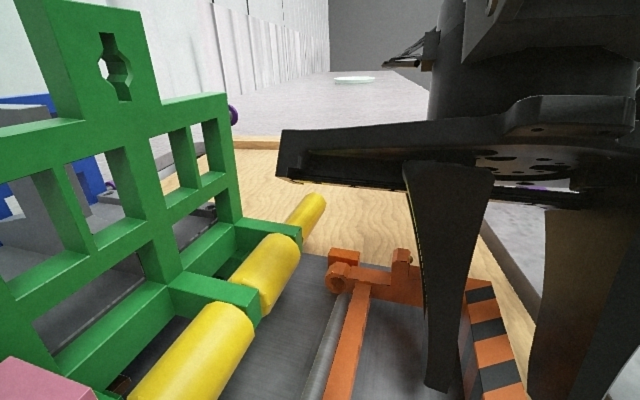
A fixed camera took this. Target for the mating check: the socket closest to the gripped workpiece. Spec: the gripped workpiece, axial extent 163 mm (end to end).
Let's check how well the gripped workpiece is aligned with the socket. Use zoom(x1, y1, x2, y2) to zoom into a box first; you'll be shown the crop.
zoom(300, 260, 400, 360)
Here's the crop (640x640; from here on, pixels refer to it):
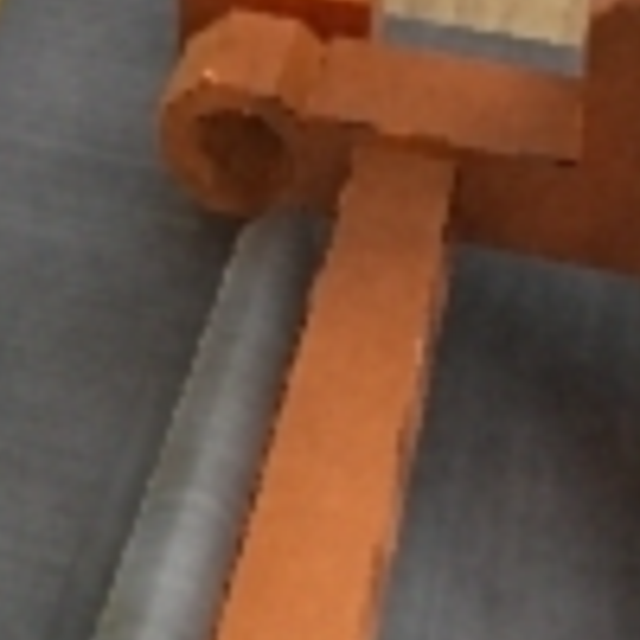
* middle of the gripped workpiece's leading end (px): (289, 216)
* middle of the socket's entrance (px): (239, 152)
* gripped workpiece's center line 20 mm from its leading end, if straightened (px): (222, 427)
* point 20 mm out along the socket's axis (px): (166, 350)
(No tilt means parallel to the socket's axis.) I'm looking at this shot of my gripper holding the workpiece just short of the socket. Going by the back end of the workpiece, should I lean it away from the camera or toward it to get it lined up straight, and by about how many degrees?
Away from the camera, 12°
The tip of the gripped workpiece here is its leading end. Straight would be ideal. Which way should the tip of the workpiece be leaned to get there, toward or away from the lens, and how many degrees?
Toward the lens, 12°
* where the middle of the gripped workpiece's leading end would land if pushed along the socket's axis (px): (298, 187)
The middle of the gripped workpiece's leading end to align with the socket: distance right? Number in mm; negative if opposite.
-5.2
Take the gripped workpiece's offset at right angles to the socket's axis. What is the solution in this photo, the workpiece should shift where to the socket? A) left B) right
A
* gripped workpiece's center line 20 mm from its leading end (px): (236, 380)
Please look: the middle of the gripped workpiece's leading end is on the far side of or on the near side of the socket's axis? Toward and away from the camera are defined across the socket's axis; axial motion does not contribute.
far side
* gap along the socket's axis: 3.2 mm
